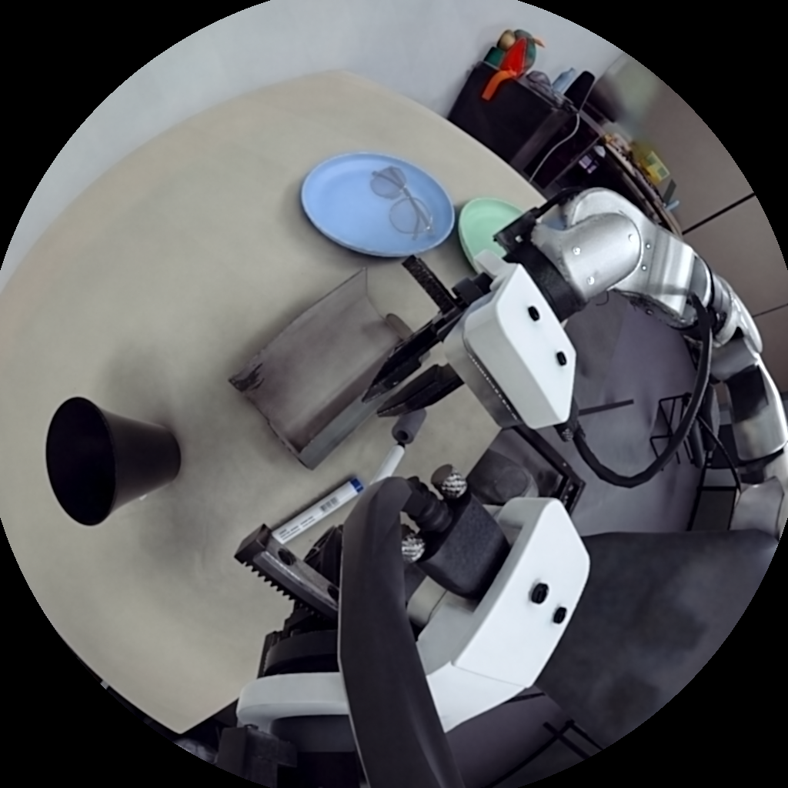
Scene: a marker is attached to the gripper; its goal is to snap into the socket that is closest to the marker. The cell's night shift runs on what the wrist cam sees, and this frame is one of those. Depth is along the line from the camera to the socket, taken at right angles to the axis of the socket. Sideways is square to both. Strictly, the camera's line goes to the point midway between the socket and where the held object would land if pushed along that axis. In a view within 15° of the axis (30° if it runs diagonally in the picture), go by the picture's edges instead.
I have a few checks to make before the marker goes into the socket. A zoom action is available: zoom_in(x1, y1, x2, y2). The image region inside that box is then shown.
zoom_in(350, 380, 450, 480)
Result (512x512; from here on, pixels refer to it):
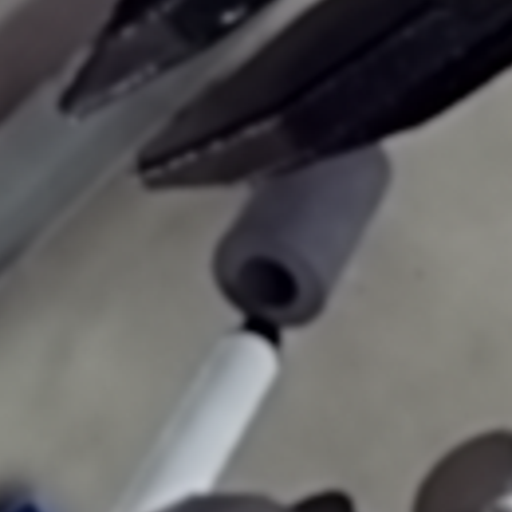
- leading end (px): [262, 332]
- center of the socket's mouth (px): [267, 282]
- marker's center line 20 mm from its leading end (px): [208, 422]
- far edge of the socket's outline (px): [256, 301]
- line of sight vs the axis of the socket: 47 deg
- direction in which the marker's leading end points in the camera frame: [0.40, -0.52, 0.76]
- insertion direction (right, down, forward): [0.40, -0.52, 0.76]
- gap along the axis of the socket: 5.9 mm
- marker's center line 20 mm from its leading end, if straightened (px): [208, 423]
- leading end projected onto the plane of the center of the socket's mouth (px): [276, 308]
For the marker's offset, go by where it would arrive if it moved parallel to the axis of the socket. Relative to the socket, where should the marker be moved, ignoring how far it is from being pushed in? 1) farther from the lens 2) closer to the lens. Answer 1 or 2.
2
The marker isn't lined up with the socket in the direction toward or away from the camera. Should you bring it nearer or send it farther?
Nearer
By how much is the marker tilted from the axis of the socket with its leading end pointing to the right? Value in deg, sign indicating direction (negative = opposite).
0
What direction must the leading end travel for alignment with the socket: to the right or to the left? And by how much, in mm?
3.2 mm left
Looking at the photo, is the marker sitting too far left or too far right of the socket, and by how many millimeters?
Too far right, 3.2 mm
